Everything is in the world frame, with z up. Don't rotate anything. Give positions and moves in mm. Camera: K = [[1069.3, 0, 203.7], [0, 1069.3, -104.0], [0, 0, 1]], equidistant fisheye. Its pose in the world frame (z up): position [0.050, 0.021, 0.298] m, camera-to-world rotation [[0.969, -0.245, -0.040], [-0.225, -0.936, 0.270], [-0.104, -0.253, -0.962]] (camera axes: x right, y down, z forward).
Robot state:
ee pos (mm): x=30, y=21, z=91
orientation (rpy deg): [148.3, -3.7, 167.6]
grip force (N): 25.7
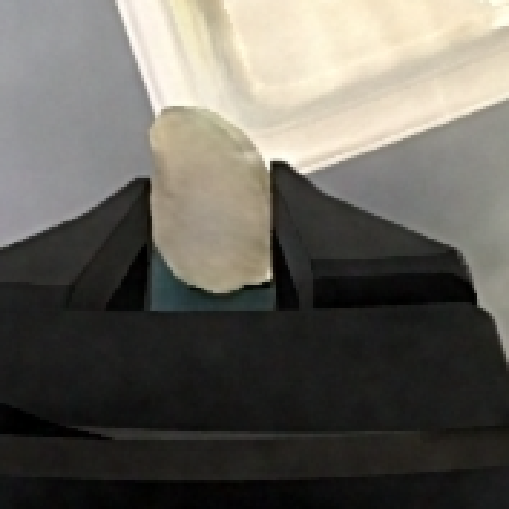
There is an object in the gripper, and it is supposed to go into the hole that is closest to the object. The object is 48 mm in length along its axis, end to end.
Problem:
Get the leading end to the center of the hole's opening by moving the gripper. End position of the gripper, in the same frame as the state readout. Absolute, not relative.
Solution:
x=35, y=21, z=88
